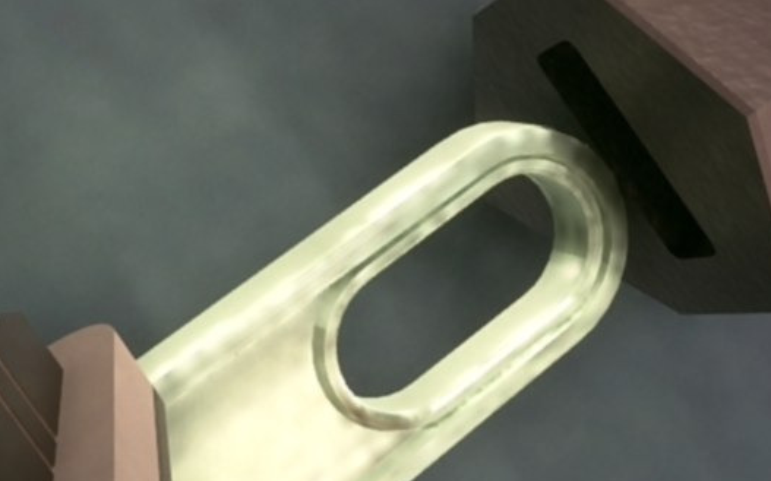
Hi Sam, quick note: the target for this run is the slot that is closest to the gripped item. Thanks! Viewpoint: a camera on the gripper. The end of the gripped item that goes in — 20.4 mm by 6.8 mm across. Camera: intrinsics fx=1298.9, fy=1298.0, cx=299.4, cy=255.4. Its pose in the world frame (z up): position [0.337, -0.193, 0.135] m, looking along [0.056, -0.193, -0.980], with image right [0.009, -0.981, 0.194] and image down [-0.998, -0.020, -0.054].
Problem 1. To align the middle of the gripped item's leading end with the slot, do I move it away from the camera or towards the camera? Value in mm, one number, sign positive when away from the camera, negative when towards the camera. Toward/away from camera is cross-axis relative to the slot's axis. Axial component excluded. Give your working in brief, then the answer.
Leading end at (596, 175), slot at (624, 153)
Gap along the axis ≈ 0.3 mm
Pushed straight in, it lands at (599, 173)
Its miss has a component of 31.5 px away from the camera
Scale that way ≈ 4.96 px/mm
Offset = 31.5 / 4.96 = 6.4 mm
=> -6.4
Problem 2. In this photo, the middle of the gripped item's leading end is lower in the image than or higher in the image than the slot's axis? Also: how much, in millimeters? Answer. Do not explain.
0.0 mm
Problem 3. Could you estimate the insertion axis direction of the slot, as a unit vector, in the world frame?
[0.60, -0.80, 0.00]
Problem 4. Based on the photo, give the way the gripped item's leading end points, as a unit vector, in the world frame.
[0.60, -0.80, -0.04]
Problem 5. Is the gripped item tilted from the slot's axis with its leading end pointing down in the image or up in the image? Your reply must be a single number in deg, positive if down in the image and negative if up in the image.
0
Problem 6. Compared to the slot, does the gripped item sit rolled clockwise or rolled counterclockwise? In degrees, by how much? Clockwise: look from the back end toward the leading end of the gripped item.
16° clockwise
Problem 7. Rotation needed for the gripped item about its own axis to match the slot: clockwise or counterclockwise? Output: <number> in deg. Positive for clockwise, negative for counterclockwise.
-16
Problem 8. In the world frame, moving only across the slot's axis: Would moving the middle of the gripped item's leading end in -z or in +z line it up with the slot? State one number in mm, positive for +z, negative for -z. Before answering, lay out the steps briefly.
Move down in the image ≈ 0.0 mm, along [-0.79, -0.60, 0.16]
Move away from the camera ≈ -6.3 mm, along [-0.13, -0.10, -0.99]
z: 0.0 × 0.16 + -6.3 × -0.99 = 6.2 mm
=> 6.2
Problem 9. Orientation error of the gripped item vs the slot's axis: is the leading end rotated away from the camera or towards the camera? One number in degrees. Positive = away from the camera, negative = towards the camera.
2
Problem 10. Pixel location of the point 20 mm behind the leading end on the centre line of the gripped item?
(420, 311)
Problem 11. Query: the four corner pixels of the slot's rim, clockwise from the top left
(533, 57), (568, 37), (720, 255), (675, 260)
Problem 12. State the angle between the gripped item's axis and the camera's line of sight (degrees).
65
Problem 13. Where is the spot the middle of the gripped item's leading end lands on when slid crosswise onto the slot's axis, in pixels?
(621, 155)
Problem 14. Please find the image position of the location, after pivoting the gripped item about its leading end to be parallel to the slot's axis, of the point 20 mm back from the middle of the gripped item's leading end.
(418, 313)
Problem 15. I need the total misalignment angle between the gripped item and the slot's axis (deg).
2
